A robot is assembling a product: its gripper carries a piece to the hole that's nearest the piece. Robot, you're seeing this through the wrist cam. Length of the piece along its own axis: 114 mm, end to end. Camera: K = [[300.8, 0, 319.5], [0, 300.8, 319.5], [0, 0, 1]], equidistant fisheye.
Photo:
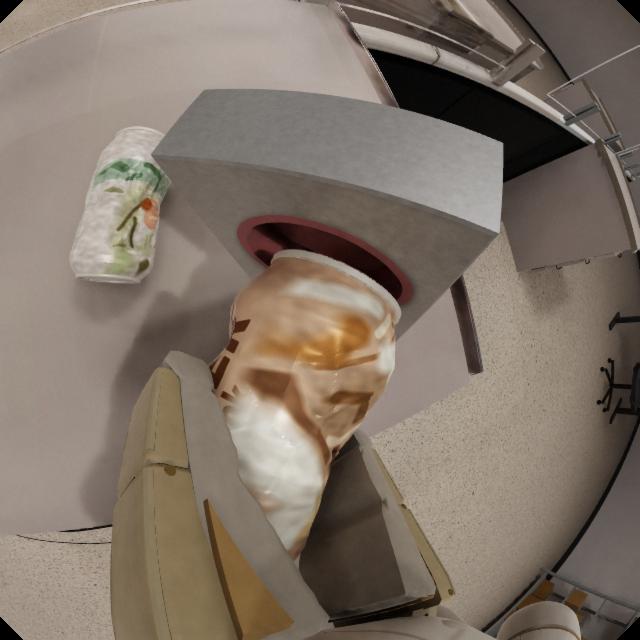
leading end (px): (336, 288)
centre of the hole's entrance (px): (322, 269)
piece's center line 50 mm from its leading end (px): (279, 405)
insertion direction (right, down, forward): [0.34, -0.92, 0.19]
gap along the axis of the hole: 5.0 mm
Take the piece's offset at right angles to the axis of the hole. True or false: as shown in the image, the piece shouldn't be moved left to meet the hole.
False
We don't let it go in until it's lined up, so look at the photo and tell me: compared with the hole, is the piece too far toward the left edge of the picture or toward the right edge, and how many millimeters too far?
Toward the right edge, 7.8 mm
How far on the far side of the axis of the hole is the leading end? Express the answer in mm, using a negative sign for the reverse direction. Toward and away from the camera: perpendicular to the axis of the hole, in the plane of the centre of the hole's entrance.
1.0
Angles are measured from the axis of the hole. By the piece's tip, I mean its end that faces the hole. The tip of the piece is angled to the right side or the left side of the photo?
It is angled to the right side.
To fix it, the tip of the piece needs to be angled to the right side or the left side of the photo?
It needs to be angled to the left side.
